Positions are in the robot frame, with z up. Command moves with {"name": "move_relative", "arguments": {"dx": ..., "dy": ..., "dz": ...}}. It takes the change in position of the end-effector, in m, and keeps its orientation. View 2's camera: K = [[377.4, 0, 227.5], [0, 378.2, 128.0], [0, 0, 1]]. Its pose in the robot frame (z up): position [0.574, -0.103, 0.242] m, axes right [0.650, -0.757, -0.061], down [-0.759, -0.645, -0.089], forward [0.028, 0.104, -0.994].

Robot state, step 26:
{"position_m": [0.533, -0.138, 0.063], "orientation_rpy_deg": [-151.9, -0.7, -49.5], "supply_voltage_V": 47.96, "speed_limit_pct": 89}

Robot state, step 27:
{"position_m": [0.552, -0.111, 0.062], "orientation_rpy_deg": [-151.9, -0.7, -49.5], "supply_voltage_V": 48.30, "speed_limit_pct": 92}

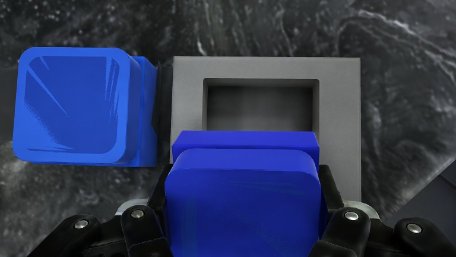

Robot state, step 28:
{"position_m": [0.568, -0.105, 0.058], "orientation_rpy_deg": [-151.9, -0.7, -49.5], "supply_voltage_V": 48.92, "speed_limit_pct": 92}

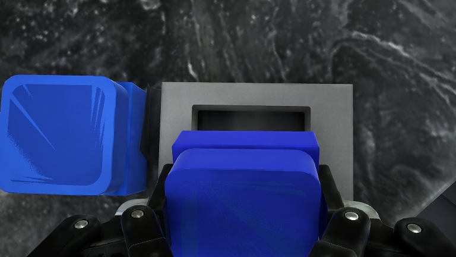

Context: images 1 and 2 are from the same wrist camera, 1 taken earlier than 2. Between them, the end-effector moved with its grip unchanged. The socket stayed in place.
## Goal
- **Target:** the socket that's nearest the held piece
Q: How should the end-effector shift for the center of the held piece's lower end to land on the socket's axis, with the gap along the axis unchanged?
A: {"name": "move_relative", "arguments": {"dx": 0.010, "dy": 0.007, "dz": 0.000}}
